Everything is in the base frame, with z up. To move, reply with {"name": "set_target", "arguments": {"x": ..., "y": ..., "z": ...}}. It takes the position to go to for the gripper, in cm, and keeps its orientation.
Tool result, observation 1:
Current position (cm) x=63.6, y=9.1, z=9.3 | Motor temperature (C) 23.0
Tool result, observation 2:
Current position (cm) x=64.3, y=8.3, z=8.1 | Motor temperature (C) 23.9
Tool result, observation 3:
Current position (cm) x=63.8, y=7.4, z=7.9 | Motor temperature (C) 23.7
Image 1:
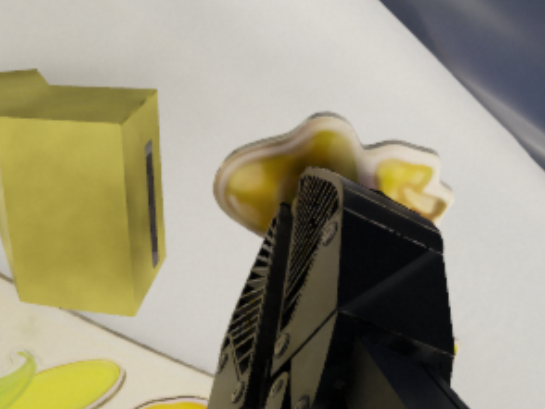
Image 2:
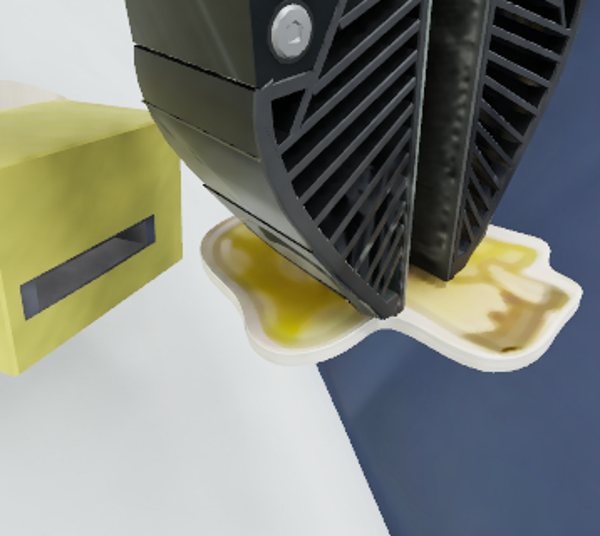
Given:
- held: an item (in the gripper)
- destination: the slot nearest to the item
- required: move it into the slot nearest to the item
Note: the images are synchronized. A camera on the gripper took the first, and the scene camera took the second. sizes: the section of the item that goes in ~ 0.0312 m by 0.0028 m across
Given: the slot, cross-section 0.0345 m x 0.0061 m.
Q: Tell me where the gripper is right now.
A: x=63.8, y=7.4, z=7.9
